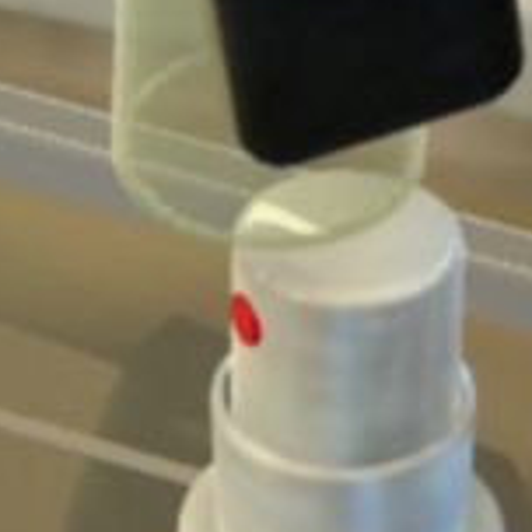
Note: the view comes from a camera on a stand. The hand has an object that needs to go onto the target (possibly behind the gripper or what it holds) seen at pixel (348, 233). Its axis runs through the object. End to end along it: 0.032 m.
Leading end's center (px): [268, 148]
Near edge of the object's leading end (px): [266, 254]
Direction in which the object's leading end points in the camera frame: [-0.02, 0.76, 0.65]
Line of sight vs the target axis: 51 degrees
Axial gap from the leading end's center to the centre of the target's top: 12.5 mm
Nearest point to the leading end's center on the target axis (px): [350, 106]
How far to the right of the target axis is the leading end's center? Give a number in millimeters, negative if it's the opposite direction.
-6.3
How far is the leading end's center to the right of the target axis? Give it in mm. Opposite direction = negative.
-6.3
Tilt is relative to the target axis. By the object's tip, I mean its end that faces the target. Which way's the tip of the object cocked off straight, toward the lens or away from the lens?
Away
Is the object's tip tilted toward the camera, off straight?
No.
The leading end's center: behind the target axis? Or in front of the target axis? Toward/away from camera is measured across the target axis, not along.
In front
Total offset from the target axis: 8.3 mm
